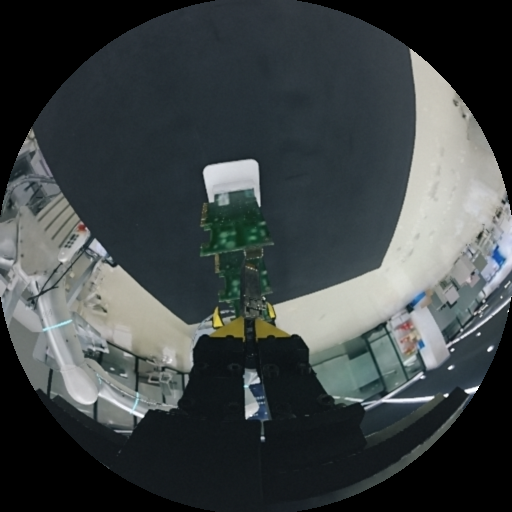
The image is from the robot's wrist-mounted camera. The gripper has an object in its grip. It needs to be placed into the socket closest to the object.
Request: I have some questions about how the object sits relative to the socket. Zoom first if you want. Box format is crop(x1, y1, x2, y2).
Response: crop(190, 220, 290, 320)
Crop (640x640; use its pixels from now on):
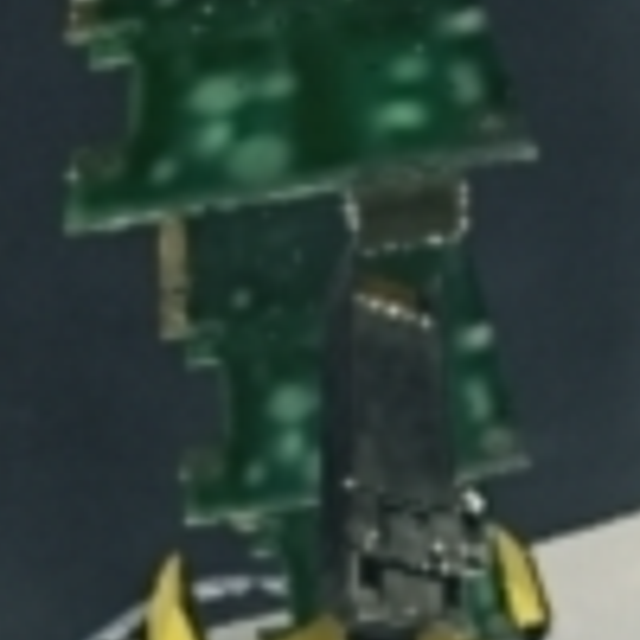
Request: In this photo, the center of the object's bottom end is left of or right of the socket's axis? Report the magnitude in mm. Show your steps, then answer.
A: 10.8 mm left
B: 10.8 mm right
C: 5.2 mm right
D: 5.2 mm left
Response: Leading end at (382, 276), socket at (409, 217)
Gap along the axis ≈ 4.8 mm
Pushed straight in, it lands at (377, 251)
Its miss has a component of 38.3 px left
Scale that way ≈ 7.43 px/mm
Offset = 38.3 / 7.43 = 5.2 mm
Answer: D
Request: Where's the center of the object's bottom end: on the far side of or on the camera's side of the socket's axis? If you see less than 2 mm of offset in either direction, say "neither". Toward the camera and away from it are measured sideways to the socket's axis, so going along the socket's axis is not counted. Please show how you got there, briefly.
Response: Leading end at (382, 276), socket at (409, 217)
Gap along the axis ≈ 4.8 mm
Pushed straight in, it lands at (377, 251)
Its miss has a component of 26.9 px away from the camera
Scale that way ≈ 5.23 px/mm
Offset = 26.9 / 5.23 = 5.1 mm
Answer: Far side
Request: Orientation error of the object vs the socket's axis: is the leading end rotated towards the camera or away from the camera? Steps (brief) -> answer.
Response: If it were straight, the object would be seen about 47° from end-on
It's seen about 42° from end-on
Its rear end leans 47 - 42 = 5° towards the camera, so its leading end points away from the camera
Answer: Away
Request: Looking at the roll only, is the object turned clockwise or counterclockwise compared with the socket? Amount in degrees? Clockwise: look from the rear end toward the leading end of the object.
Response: Clockwise, 30 degrees
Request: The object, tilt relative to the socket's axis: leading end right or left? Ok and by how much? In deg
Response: Right, 7 degrees
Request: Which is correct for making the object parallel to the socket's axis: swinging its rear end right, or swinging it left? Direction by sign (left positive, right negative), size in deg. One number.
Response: -7
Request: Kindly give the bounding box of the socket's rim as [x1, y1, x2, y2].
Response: [353, 181, 462, 251]
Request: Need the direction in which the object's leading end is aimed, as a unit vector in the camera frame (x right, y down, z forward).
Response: [-0.04, -0.64, 0.77]
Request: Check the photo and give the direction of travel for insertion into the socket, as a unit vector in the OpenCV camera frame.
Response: [-0.17, -0.69, 0.70]
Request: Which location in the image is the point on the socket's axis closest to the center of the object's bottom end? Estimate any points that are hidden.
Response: (415, 242)
